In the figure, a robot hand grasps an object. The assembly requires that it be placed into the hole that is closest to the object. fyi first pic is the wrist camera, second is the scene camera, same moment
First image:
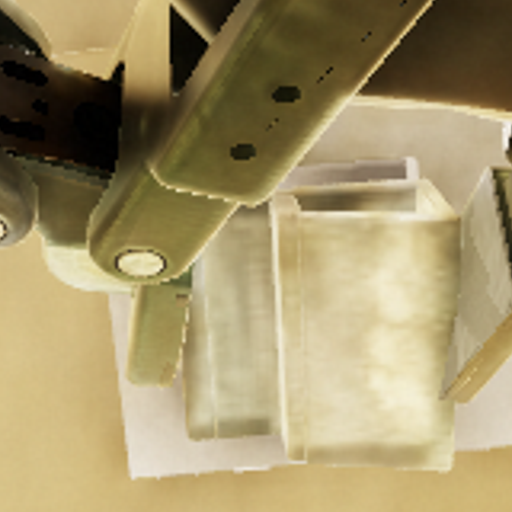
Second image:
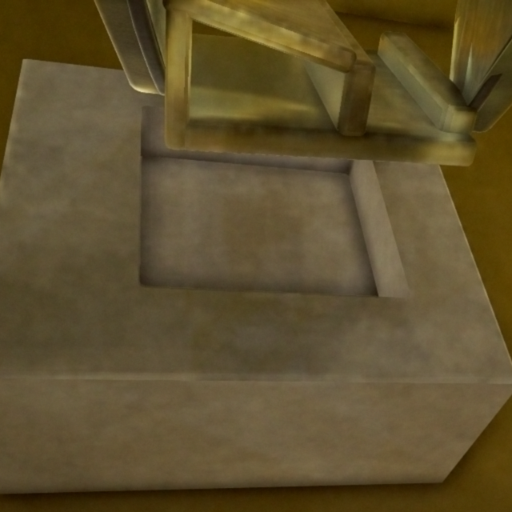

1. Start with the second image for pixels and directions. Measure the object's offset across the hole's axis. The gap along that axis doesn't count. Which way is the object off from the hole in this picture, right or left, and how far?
Right, 1.9 mm
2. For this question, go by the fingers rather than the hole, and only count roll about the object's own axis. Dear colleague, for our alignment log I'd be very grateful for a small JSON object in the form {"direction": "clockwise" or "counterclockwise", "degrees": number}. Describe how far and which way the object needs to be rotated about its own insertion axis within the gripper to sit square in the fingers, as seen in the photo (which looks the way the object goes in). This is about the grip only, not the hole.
{"direction": "clockwise", "degrees": 10}
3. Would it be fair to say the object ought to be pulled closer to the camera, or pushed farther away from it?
pulled
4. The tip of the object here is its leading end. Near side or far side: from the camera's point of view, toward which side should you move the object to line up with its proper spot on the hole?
Near side
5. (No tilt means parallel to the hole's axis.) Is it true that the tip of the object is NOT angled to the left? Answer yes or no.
yes
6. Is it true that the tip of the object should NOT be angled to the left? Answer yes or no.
no
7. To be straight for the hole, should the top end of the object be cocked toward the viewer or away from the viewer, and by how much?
Toward the viewer, 15°
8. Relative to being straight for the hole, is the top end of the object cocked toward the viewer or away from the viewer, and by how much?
Away from the viewer, 15°
